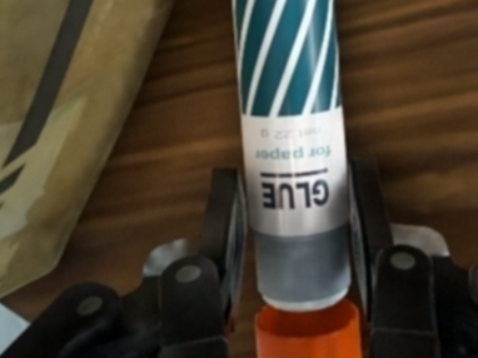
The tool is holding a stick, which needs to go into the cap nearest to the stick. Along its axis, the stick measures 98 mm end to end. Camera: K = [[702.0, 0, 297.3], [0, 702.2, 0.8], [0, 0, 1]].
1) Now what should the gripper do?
It's lined up and straight, so slide it straight in.
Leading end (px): (305, 294)
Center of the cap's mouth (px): (306, 314)
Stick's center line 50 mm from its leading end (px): (290, 104)
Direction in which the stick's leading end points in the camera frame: [0.08, 1.00, -0.01]
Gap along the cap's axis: 5.1 mm
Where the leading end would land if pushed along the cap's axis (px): (306, 314)
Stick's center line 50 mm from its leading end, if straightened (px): (290, 105)
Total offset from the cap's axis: 0.1 mm
